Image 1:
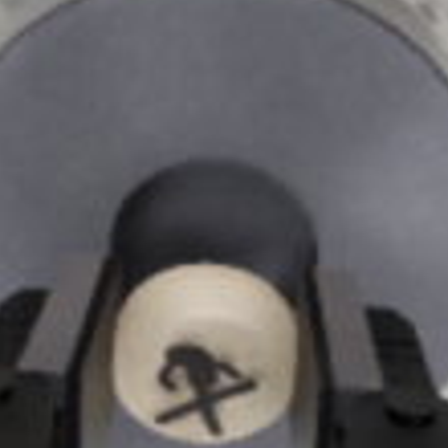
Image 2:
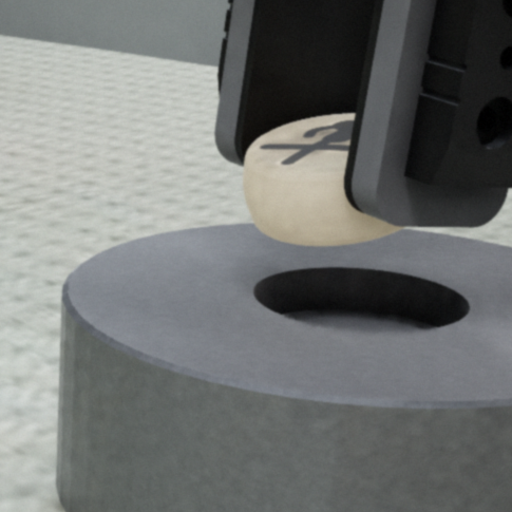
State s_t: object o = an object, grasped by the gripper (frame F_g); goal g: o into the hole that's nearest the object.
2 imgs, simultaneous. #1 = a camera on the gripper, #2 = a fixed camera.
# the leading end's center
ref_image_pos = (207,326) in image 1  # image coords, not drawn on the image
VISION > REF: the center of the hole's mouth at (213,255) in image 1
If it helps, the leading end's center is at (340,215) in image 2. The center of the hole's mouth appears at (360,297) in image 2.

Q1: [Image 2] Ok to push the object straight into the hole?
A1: Not yet. Tilt the object's rear end 9.7° right and 7.9° farther from the camera, pivoting on its leading end. Move the object 3.7 mm right and 2.8 mm farther from the camera. Then push it straight in.
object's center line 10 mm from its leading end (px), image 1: (203,380)
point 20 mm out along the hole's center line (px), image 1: (208,326)
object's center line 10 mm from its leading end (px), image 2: (332,145)
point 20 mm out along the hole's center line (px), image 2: (372,157)
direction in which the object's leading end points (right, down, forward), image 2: [0.14, 0.91, 0.39]
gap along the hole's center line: 12.3 mm
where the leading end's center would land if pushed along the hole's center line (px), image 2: (333,301)
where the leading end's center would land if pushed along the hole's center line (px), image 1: (210,283)
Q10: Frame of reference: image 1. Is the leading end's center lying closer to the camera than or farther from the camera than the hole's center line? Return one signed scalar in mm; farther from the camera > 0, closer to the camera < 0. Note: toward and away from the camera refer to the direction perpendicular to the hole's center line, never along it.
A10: 4.6
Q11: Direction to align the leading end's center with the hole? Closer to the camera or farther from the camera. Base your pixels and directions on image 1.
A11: closer
